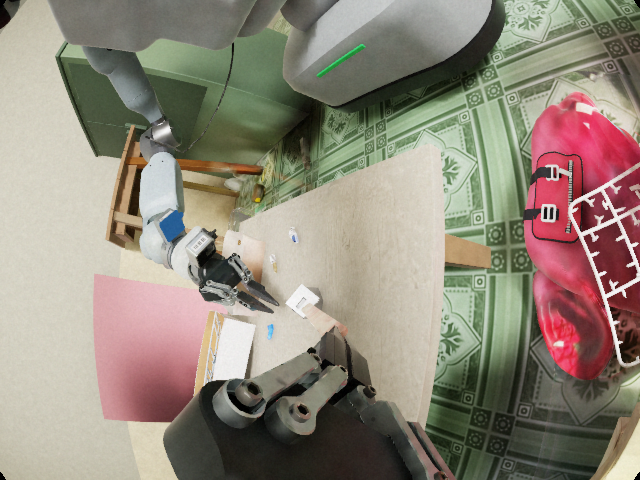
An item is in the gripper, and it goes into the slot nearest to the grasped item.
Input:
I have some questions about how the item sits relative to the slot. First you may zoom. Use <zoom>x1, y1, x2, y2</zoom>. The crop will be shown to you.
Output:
<zoom>250, 260, 350, 360</zoom>
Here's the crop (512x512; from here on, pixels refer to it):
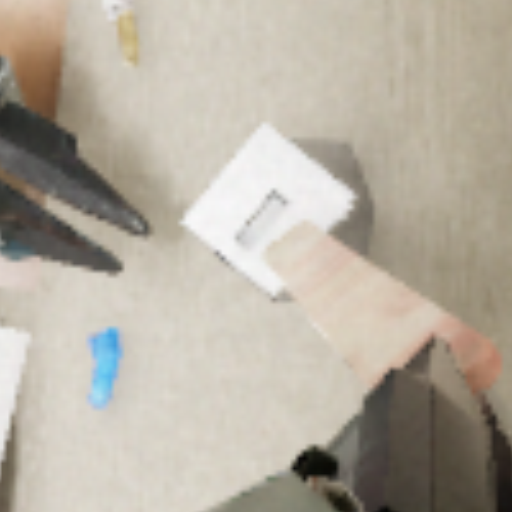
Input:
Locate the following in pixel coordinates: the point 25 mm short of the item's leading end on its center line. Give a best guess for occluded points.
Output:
[297, 251]
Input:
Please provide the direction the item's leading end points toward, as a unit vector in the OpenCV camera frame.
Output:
[-0.15, 0.15, 0.98]
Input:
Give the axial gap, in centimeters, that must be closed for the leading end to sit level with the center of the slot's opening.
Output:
Hard to tell when looking along the axis: about 0 to 1.4 cm. A side view would help.
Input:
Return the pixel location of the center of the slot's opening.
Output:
[261, 220]
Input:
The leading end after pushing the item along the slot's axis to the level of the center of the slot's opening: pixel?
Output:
[285, 241]
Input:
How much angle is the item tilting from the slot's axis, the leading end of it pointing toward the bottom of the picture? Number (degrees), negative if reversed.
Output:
-12
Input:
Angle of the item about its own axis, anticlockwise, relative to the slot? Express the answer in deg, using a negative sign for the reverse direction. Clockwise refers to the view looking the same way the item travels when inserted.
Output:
-13
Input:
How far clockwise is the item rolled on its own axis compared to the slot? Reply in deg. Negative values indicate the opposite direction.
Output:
+13
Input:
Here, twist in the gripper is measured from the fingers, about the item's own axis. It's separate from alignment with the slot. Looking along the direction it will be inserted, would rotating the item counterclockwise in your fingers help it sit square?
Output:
Yes
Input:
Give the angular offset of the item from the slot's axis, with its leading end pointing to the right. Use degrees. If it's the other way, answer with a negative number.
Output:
-6
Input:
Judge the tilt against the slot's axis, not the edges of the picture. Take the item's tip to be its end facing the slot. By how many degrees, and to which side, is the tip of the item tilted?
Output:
6° to the left
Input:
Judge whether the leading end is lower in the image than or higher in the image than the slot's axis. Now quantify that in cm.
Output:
0.5 cm lower
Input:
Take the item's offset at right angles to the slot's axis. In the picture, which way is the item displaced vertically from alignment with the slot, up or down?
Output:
Down
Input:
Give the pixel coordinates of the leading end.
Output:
[285, 240]
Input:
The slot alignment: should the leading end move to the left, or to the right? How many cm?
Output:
0.6 cm left
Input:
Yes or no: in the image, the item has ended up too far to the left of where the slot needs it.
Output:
No
